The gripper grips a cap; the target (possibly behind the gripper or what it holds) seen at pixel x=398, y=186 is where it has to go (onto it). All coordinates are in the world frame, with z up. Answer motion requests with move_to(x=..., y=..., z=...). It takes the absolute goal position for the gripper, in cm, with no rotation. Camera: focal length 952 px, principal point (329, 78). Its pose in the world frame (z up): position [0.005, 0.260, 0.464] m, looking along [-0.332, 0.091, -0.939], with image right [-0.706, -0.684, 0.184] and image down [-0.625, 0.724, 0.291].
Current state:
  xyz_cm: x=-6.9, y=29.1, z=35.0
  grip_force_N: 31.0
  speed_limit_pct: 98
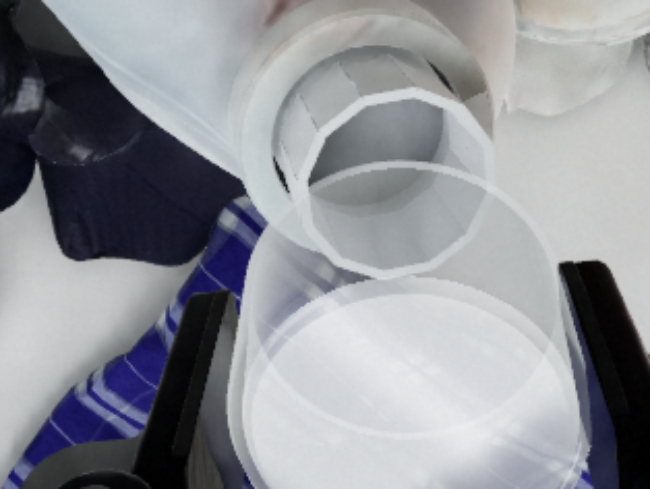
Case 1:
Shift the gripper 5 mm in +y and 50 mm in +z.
move_to(x=-6.9, y=29.6, z=40.0)
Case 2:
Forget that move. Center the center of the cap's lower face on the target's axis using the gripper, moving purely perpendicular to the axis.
move_to(x=-7.9, y=28.5, z=35.0)
